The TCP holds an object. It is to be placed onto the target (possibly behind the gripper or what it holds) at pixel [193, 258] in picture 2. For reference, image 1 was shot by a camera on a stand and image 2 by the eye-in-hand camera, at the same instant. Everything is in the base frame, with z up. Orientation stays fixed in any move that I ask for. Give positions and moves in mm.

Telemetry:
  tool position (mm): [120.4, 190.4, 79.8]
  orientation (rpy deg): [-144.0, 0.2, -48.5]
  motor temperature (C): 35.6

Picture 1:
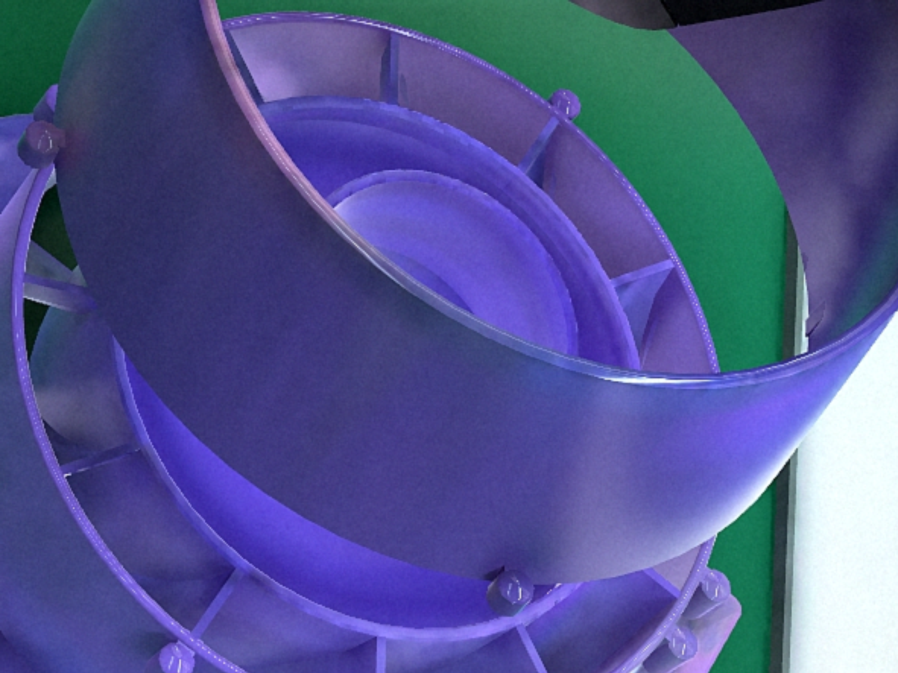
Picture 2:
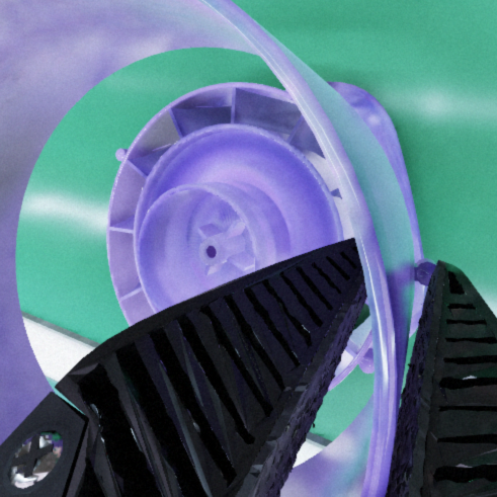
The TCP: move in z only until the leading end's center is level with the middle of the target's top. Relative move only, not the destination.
[0.0, 0.0, -14.3]
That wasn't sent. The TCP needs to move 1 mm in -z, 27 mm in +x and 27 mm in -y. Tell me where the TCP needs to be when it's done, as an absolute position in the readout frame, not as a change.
[147.4, 163.4, 78.8]
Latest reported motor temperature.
35.6 C
